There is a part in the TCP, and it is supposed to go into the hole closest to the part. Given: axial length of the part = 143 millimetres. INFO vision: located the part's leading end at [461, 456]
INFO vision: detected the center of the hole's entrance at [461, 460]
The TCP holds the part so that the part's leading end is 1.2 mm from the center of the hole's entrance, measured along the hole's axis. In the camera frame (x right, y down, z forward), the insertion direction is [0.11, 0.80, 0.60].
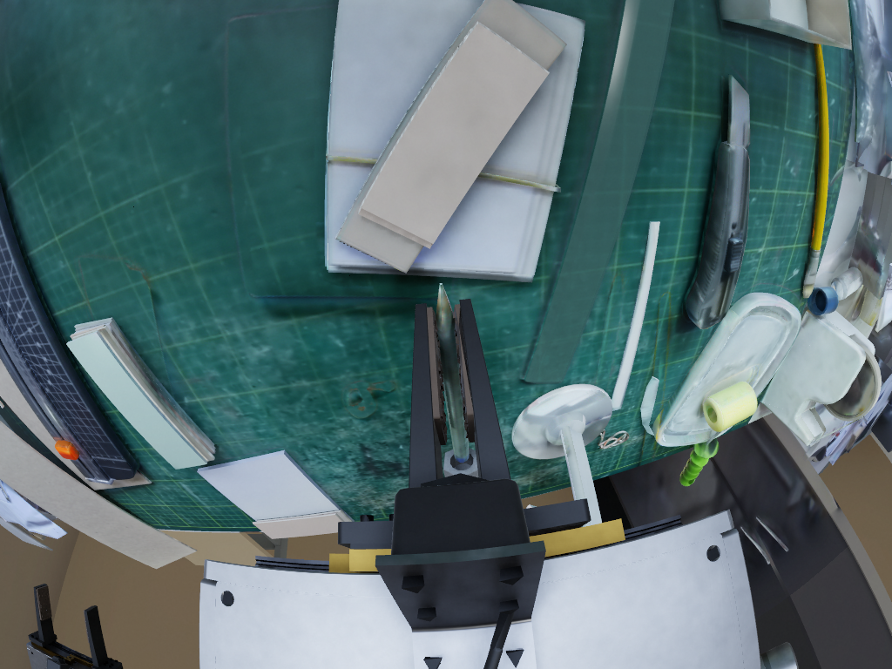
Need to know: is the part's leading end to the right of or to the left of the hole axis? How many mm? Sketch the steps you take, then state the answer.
Leading end at [461, 456], hole at [461, 460]
Gap along the axis ≈ 1.2 mm
Pushed straight in, it lands at [462, 457]
Its miss has a component of 0.7 px to the right
Scale that way ≈ 1.55 px/mm
Offset = 0.7 / 1.55 = 0.5 mm
=> right, 0.5 mm
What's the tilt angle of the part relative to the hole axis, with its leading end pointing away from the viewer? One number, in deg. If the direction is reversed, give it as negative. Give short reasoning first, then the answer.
Leading end at [461, 456]
50 mm back along its center line: [457, 418]
If it were straight, that would be at [455, 405]
The difference has a component of 12.7 px toward the viewer
At about 1.36 px/mm, that's 12.7 / 1.36 = 9.3 mm
Its tail end leans asin(9.3 / 50) = 11° that way, so its leading end points away from the viewer
=> 11
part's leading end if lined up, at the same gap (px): [461, 459]
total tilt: 11 degrees
